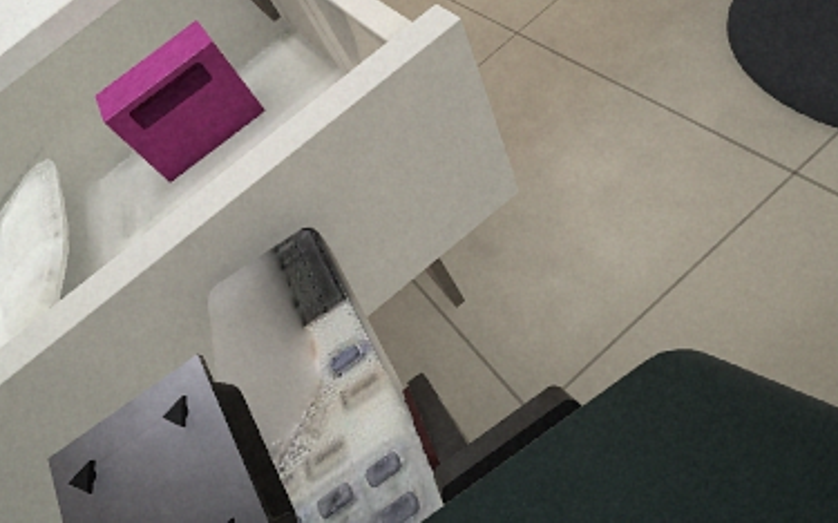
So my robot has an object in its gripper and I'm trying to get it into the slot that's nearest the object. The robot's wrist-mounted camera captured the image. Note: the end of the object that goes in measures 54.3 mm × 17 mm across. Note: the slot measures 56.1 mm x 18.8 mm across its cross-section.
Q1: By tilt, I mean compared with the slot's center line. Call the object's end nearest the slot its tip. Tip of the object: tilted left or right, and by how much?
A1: Right by 7°
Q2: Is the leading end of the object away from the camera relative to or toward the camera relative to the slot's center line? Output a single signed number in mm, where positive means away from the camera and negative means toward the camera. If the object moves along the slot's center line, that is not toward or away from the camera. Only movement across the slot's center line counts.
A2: -9.4
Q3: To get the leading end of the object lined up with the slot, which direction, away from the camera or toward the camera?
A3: away
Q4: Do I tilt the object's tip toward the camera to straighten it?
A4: Yes.
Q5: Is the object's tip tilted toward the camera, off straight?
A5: No.
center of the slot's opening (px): (171, 96)
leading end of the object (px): (267, 267)
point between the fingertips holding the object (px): (331, 480)
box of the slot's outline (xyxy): [127, 60, 213, 130]
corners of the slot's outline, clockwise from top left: (127, 113), (198, 60), (213, 78), (144, 130)
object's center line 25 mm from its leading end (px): (279, 307)
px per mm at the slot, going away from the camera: 1.3
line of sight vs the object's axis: 37°
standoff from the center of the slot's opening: 155.2 mm
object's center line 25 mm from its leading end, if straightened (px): (292, 315)
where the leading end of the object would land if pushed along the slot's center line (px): (169, 83)
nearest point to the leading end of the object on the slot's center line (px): (267, 282)
